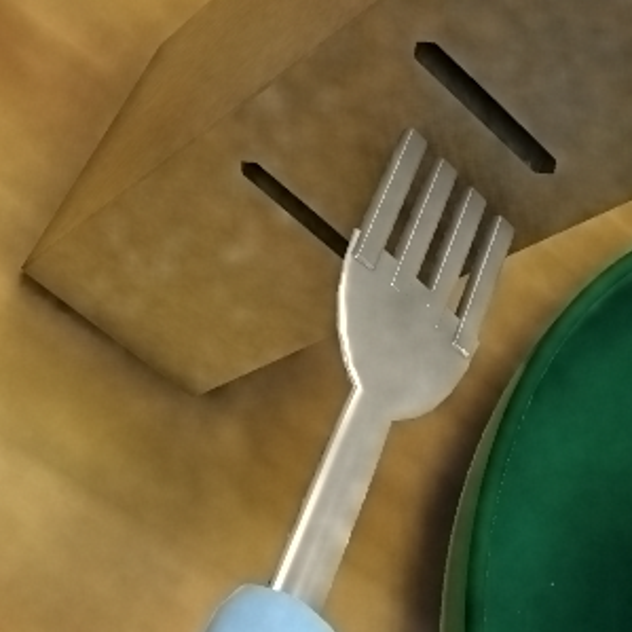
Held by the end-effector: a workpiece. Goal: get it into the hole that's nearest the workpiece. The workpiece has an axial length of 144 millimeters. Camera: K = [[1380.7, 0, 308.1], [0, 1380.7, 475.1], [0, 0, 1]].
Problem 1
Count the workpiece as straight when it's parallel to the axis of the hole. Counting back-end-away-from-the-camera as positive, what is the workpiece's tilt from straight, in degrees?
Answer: -5 degrees
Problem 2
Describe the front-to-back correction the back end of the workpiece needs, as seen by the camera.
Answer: Leaning away from the camera
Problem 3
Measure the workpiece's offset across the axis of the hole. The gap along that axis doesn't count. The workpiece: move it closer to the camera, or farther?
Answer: Closer
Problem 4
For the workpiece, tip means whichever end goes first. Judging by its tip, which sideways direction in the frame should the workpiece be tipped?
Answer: Right
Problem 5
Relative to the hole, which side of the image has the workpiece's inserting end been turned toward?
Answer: Left
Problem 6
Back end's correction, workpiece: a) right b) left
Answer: b
